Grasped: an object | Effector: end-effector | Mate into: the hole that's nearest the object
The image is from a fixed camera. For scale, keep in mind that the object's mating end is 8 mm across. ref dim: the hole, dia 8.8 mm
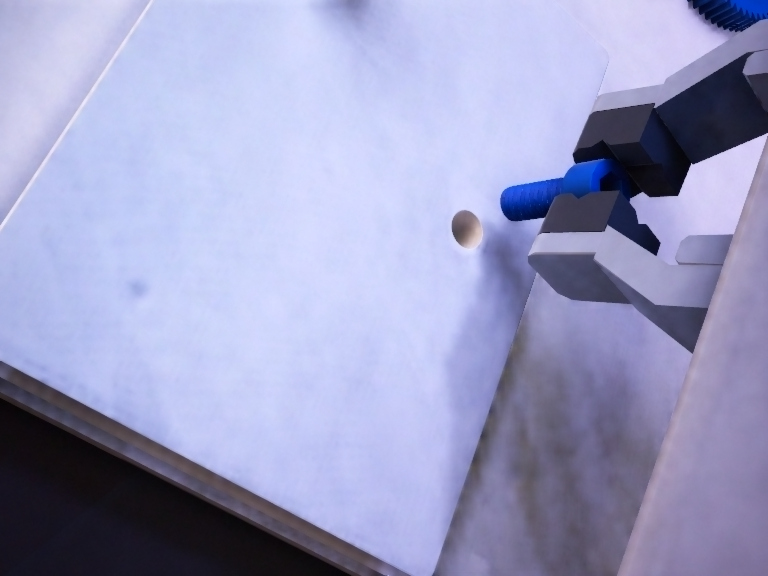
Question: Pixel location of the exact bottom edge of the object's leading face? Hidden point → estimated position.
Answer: (517,221)
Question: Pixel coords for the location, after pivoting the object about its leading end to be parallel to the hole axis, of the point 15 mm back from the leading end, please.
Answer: (560,185)
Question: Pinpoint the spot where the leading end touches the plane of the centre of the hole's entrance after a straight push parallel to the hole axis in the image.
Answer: (486,213)
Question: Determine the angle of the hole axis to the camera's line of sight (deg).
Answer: 41
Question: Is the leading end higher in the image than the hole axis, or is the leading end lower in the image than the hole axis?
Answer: higher
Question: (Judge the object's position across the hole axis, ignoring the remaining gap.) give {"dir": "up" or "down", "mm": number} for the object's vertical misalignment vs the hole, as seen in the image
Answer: {"dir": "up", "mm": 1.8}
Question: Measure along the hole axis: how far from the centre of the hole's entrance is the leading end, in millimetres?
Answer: 9.2 mm
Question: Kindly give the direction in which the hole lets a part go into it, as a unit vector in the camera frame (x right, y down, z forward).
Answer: [-0.55, 0.18, 0.82]
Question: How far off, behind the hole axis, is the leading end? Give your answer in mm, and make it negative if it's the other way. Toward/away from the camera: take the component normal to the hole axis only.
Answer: +7.2
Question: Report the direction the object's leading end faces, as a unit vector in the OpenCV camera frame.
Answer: [-0.59, 0.03, 0.81]
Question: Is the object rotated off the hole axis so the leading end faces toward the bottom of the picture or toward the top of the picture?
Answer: up
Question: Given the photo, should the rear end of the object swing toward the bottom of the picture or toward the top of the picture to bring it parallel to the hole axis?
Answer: up
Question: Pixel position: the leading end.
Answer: (512,203)
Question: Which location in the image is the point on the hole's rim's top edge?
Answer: (460,211)
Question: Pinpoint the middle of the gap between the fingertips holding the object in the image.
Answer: (571,197)
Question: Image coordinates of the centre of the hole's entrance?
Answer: (467,229)
